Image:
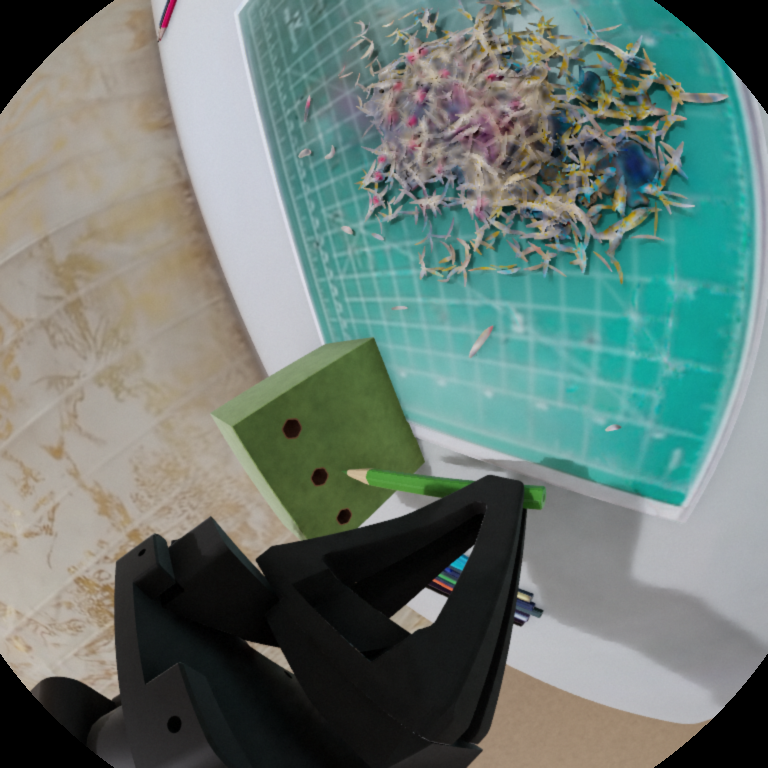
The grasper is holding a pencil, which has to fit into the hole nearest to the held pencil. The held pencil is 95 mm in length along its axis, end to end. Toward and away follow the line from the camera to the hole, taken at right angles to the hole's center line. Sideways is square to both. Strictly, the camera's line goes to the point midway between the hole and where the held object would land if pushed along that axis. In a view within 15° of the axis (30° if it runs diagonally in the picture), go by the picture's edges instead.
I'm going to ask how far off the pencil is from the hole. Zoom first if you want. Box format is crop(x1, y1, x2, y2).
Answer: crop(300, 410, 410, 520)
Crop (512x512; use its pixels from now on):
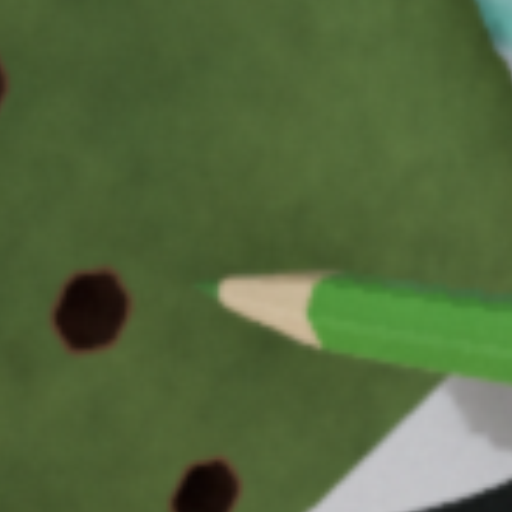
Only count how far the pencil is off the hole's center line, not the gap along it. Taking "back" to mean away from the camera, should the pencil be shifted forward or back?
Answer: forward
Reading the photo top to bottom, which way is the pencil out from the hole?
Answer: Toward the top
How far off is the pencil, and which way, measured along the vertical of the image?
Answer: 7 mm toward the top
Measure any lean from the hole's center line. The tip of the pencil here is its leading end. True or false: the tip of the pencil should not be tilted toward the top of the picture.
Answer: False
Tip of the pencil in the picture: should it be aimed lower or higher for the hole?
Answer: higher
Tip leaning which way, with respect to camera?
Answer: Toward the camera.
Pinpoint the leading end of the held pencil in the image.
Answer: (195, 284)
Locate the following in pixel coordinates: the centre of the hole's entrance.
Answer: (91, 311)
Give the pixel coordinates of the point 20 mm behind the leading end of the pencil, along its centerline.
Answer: (334, 310)
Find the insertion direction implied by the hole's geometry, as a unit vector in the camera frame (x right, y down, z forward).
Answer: [-0.66, -0.03, 0.75]
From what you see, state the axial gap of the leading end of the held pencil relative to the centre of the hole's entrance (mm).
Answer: 8
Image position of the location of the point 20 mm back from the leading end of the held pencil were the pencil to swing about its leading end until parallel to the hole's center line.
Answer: (313, 334)
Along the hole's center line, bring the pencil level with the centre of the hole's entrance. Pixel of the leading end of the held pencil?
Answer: (154, 266)
